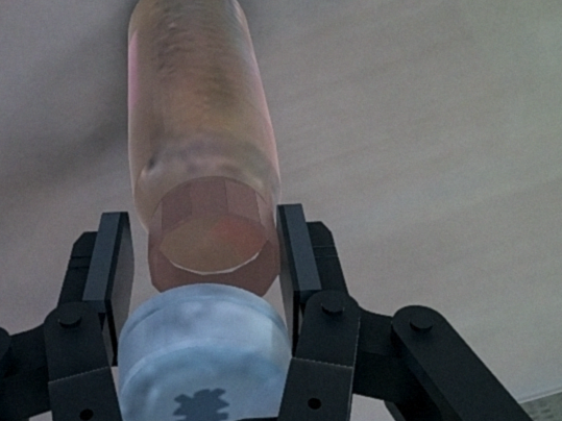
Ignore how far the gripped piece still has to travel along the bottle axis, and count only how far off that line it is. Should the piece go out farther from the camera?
No
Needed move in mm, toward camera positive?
7.2 mm
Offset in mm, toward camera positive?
-7.2 mm
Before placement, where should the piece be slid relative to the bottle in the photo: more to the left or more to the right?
It should be slid more to the right.
